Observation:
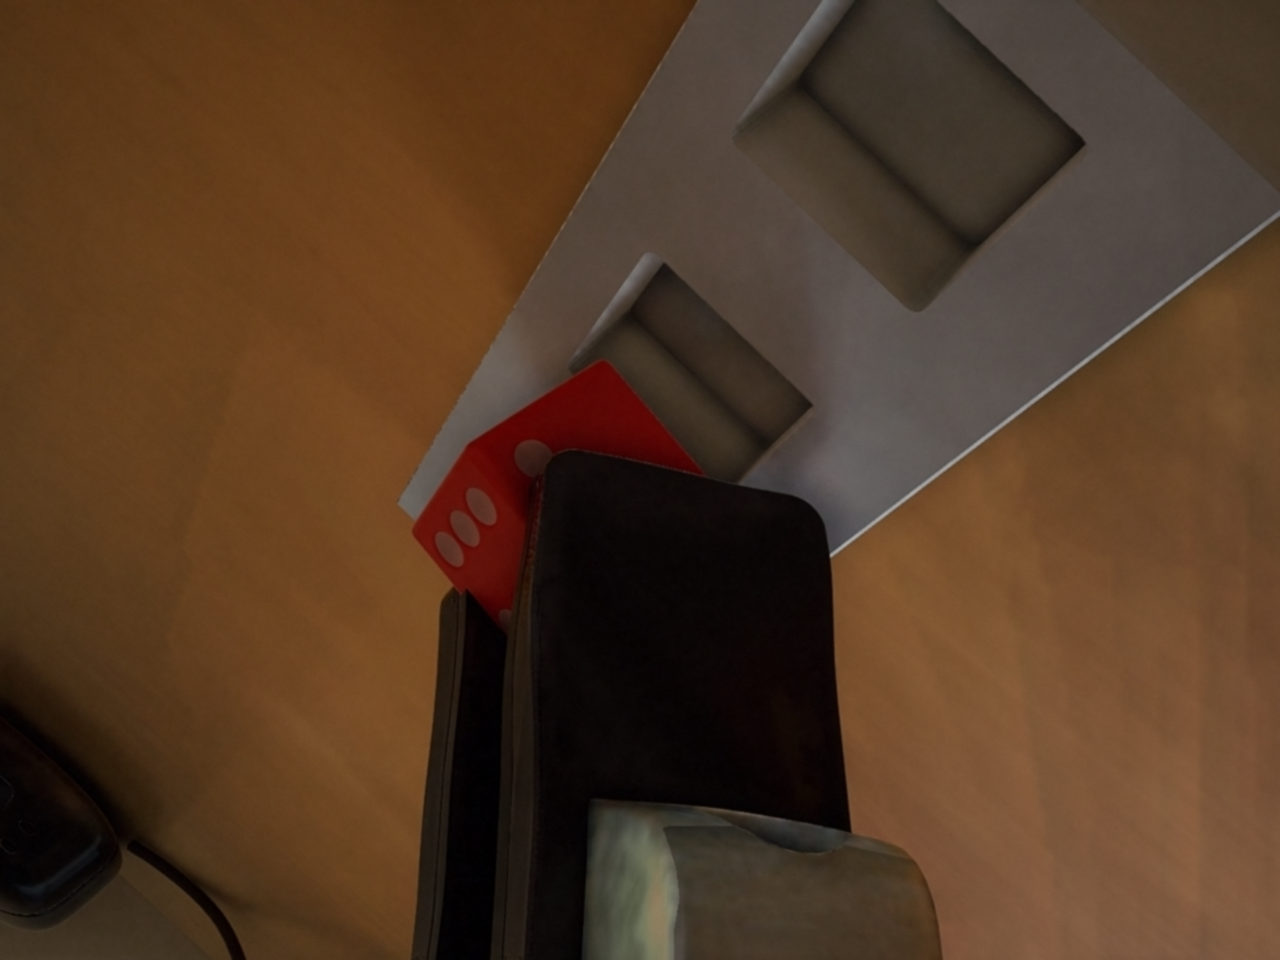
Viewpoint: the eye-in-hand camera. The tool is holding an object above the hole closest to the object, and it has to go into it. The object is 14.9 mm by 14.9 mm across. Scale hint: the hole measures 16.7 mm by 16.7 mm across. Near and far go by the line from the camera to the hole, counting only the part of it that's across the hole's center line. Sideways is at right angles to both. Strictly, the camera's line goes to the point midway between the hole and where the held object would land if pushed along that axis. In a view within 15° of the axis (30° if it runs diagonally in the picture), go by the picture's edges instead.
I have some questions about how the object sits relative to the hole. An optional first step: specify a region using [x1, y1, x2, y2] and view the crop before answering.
[440, 120, 1060, 740]
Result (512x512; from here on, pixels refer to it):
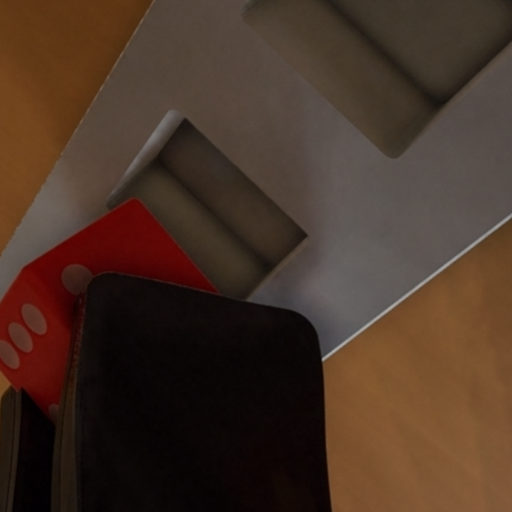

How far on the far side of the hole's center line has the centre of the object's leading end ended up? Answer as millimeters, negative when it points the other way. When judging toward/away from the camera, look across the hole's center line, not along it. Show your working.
Leading end at [157, 290], hole at [200, 220]
Gap along the axis ≈ 3.6 mm
Pushed straight in, it lands at [178, 269]
Its miss has a component of 50.5 px away from the camera
Scale that way ≈ 6.71 px/mm
Offset = 50.5 / 6.71 = 7.5 mm
=> +7.5

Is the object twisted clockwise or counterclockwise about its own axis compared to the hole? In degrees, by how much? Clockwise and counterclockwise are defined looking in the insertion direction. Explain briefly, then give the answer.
Across its leading end, its midline runs from [107, 231] to [207, 349]
Matched to the hole, that would run from [107, 231] to [207, 349]
So it's rolled about 0°
=> 0°

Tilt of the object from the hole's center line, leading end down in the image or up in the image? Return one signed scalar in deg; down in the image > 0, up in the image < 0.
+7

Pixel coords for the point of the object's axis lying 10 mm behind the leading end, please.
[85, 342]

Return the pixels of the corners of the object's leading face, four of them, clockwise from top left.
[137, 191], [244, 316], [174, 379], [80, 267]

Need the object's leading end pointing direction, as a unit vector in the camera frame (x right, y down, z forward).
[0.64, -0.48, 0.60]

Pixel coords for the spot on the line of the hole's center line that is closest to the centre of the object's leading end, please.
[179, 241]
